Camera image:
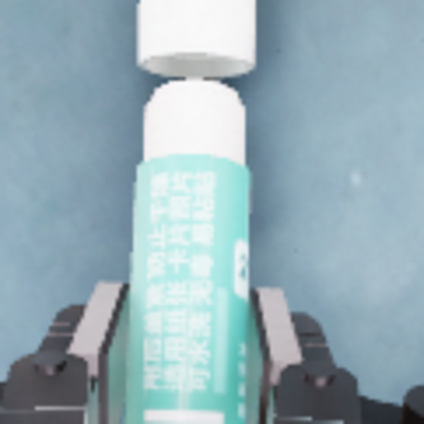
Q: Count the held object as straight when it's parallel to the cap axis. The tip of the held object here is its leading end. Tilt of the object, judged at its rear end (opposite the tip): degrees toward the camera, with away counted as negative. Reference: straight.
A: 15°

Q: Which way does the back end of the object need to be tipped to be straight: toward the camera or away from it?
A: The back end needs to be tipped away from the camera.
